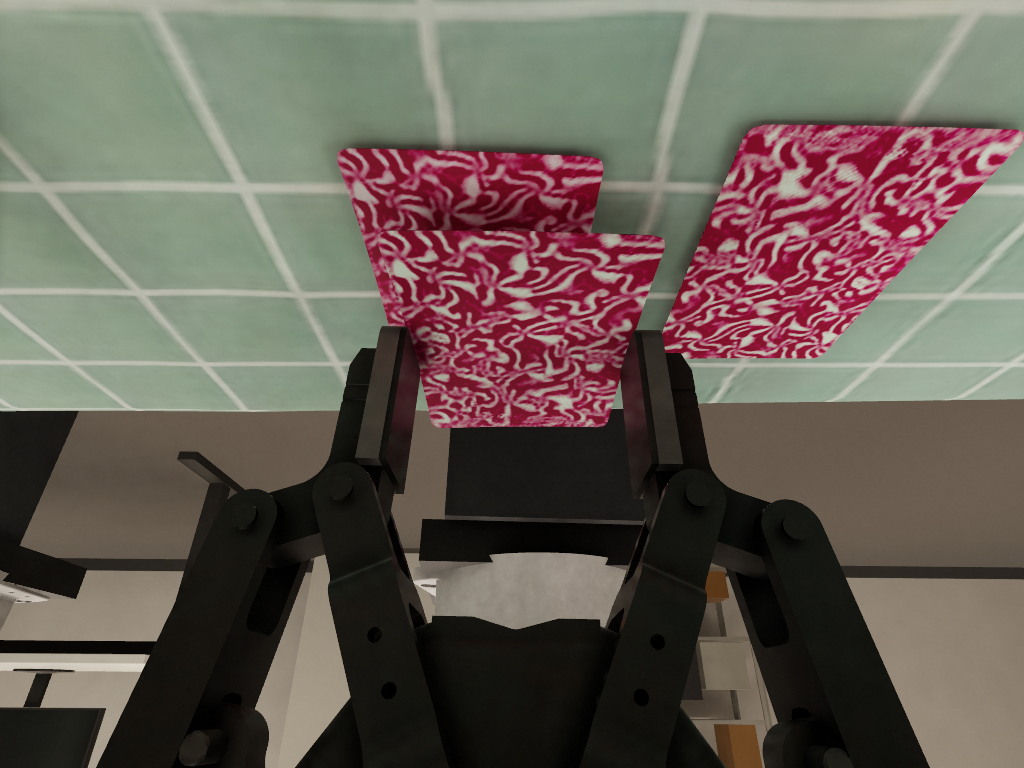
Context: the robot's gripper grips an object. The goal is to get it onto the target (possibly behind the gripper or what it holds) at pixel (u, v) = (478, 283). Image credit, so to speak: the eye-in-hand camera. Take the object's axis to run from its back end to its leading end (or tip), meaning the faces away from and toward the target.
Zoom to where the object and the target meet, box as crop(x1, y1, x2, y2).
crop(240, 0, 830, 590)
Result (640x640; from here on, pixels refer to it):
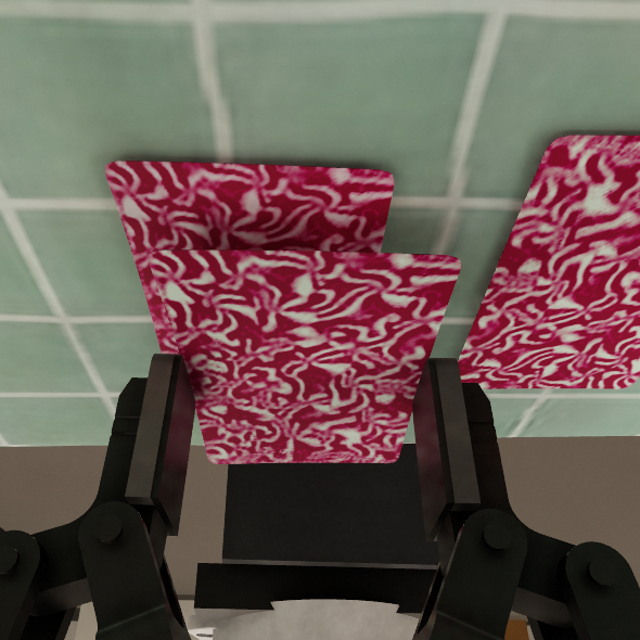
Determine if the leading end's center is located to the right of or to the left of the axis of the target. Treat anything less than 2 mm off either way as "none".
Right
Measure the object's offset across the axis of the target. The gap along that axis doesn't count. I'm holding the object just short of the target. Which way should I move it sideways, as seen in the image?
Left.
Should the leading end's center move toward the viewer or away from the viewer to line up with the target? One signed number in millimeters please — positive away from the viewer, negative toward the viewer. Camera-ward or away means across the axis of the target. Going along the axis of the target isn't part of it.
-1.5
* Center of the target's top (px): (258, 307)
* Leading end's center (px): (304, 376)
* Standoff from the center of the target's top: 19.5 mm
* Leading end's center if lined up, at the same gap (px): (255, 371)
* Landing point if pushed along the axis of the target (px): (304, 312)
